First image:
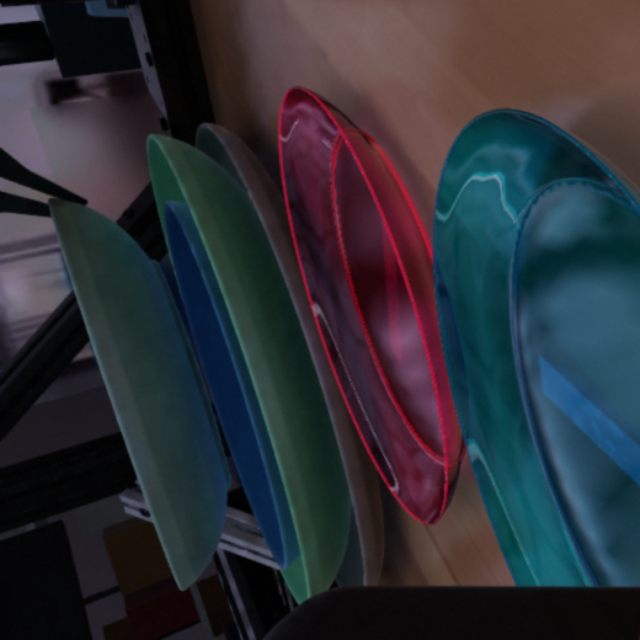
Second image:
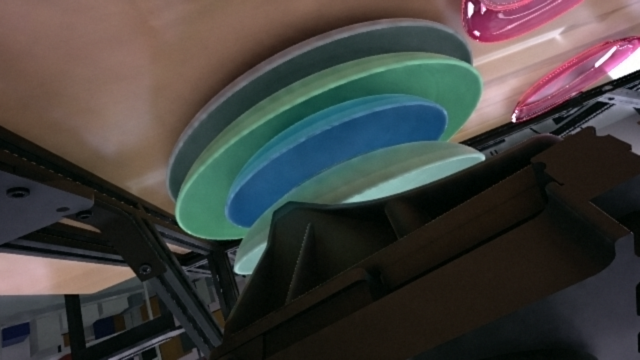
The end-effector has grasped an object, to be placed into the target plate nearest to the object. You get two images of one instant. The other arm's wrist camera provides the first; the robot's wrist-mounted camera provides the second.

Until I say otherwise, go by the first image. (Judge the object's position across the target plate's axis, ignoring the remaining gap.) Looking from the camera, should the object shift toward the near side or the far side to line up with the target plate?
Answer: Far side
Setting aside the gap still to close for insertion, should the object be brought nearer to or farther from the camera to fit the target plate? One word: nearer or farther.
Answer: farther
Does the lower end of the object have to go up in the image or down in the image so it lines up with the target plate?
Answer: Down
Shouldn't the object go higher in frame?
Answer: No
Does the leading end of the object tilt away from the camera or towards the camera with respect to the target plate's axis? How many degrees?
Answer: Towards, 1°
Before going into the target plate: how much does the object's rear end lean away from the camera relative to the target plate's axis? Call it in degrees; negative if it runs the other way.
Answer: 1
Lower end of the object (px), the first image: (196, 373)
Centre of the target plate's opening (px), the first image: (223, 386)
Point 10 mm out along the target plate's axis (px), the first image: (201, 393)
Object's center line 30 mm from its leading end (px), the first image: (126, 394)
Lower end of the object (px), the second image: (342, 185)
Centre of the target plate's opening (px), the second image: (339, 179)
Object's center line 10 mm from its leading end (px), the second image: (347, 196)
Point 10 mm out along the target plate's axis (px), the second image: (344, 189)
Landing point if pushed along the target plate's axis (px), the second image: (337, 175)
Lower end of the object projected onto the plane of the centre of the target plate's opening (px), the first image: (218, 366)
